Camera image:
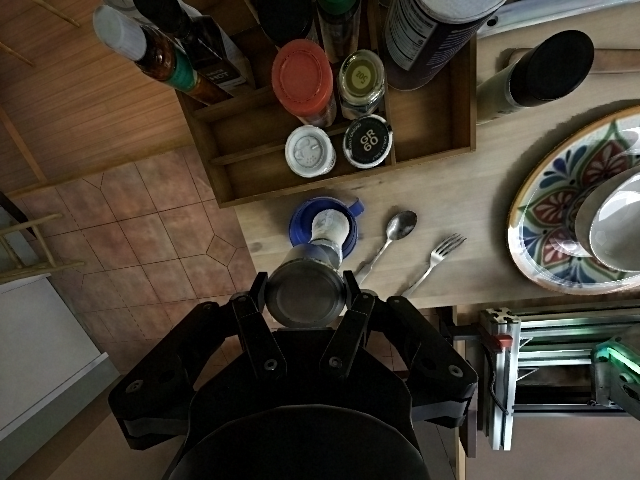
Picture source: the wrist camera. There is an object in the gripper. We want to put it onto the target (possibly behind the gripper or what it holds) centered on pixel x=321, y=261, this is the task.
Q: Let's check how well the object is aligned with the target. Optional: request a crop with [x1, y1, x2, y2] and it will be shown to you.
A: [250, 220, 360, 330]
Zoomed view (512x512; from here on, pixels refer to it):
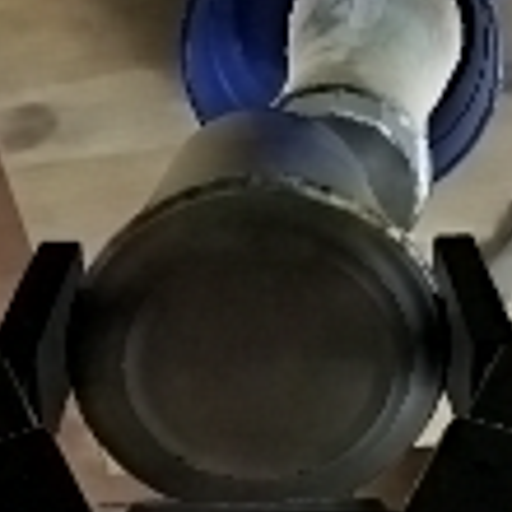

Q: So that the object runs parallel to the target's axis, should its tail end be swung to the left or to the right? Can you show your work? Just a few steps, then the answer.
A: Leading end at (264, 207)
50 mm back along its center line: (261, 324)
If it were straight, that would be at (213, 331)
The difference has a component of 43.6 px to the right
At about 5.6 px/mm, that's 43.6 / 5.6 = 7.8 mm
Its tail end leans asin(7.8 / 50) = 9° that way, so its leading end points to the left
Answer: Left

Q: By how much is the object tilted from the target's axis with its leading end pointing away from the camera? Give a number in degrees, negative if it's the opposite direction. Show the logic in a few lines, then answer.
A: If it were straight, the object would be seen about 28° from end-on
It's seen about 24° from end-on
Its tail end leans 28 - 24 = 4° nearer to the camera, so its leading end points further from the camera
Answer: 4
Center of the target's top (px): (331, 193)
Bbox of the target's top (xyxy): [240, 107, 423, 275]
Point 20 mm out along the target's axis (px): (320, 233)
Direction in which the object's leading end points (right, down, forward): [-0.05, -0.30, 0.95]
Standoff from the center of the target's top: 10.7 mm
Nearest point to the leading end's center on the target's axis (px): (325, 213)
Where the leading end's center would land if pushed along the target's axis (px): (272, 187)
